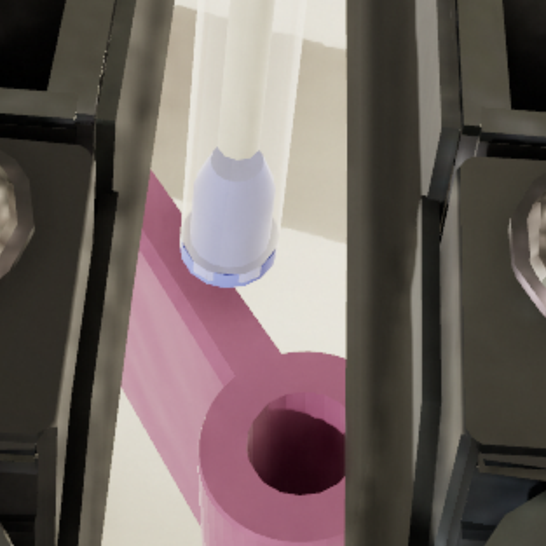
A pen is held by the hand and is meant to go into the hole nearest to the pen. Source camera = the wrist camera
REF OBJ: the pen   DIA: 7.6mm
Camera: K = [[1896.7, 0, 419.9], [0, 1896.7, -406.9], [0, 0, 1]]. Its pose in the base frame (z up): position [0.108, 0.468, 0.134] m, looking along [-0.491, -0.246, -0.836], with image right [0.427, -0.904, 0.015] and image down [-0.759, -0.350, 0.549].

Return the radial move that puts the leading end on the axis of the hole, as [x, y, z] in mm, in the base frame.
[2.4, -5.6, 7.1]
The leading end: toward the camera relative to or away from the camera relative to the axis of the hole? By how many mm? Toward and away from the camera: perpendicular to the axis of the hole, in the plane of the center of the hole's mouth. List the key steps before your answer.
Leading end at [228, 254], hole at [303, 442]
Gap along the axis ≈ 13.7 mm
Pushed straight in, it lands at [232, 362]
Its miss has a component of 84.0 px away from the camera
Scale that way ≈ 11.22 px/mm
Offset = 84.0 / 11.22 = 7.5 mm
=> away, 7.5 mm
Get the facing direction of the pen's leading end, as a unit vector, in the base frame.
[-0.95, -0.32, 0.00]
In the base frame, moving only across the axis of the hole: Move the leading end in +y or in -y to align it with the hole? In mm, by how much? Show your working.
Move right ≈ 5.6 mm, along [0.40, -0.92, -0.07]
Move away from the camera ≈ -7.5 mm, along [-0.03, 0.06, -1.00]
y: 5.6 × -0.92 + -7.5 × 0.06 = -5.6 mm
=> -y, 5.6 mm
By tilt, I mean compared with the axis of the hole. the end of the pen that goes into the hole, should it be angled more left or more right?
right
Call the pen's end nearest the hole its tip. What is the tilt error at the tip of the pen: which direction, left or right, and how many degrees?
Left, 5°
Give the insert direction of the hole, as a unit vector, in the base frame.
[-0.92, -0.40, 0.00]
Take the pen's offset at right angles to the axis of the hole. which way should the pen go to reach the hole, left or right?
right
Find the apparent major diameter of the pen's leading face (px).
98 px
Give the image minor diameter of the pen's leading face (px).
81 px
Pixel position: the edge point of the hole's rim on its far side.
[301, 391]
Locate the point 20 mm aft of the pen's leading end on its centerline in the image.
[245, 77]
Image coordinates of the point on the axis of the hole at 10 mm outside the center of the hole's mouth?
[302, 364]
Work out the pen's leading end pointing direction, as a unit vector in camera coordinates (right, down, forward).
[-0.12, 0.83, 0.55]
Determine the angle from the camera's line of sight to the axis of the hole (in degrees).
33°
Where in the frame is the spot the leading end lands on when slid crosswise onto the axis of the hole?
[302, 334]
